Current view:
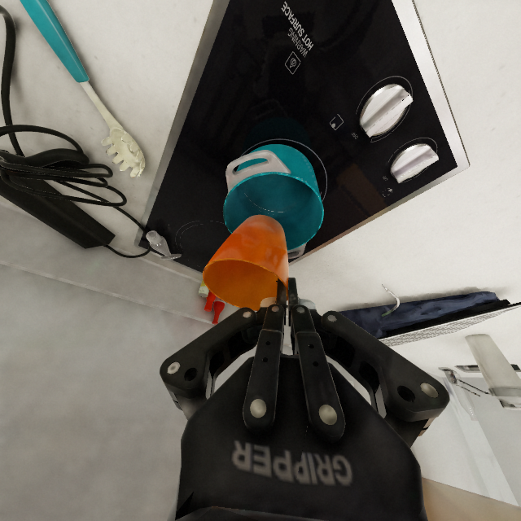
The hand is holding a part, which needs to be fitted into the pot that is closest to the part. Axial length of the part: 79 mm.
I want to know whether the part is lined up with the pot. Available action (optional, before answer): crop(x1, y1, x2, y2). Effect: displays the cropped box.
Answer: crop(180, 140, 380, 340)
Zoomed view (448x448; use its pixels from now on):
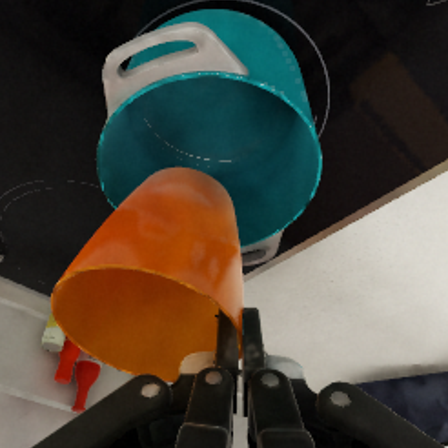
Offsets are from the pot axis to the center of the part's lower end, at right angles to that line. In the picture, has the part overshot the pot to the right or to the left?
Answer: It has overshot to the left.
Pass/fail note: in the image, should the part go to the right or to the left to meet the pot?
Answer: To the right
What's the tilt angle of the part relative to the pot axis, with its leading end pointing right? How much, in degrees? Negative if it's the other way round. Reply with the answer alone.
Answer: 8
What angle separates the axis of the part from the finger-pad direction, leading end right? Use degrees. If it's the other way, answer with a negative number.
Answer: 8
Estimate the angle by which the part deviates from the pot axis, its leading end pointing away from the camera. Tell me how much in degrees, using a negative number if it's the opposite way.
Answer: 5
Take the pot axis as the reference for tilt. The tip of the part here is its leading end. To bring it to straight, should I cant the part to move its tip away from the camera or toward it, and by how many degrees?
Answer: Tip toward the camera, 5°
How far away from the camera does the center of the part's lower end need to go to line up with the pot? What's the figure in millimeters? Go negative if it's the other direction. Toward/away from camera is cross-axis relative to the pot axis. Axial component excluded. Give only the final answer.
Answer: -10
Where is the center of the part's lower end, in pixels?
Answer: [185, 207]
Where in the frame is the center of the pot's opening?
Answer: [206, 180]
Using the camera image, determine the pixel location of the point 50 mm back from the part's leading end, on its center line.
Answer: [161, 279]
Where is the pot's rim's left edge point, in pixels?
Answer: [99, 172]
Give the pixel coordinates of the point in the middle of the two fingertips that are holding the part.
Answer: [237, 326]
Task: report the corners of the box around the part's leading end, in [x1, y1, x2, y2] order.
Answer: [138, 165, 234, 243]
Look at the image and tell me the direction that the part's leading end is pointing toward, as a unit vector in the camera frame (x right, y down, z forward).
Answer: [0.22, -0.73, 0.65]
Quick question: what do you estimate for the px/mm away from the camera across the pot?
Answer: 1.5
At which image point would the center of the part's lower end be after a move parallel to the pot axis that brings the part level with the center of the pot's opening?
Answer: [187, 194]
